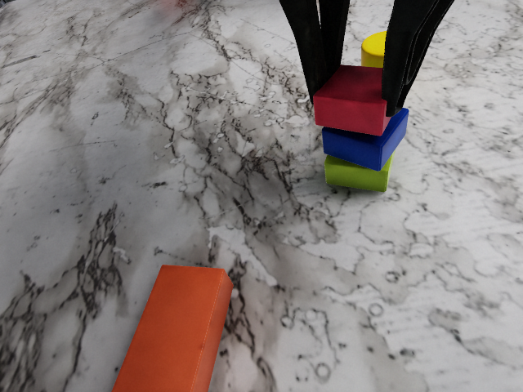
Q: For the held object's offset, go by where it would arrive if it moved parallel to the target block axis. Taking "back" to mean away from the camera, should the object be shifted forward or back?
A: forward
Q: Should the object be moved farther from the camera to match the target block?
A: No
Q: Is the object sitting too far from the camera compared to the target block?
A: Yes
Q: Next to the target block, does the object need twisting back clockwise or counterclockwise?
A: clockwise
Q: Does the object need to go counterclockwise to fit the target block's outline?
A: No
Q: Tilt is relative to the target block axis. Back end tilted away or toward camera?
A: away
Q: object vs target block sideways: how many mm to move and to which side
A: 3 mm, right
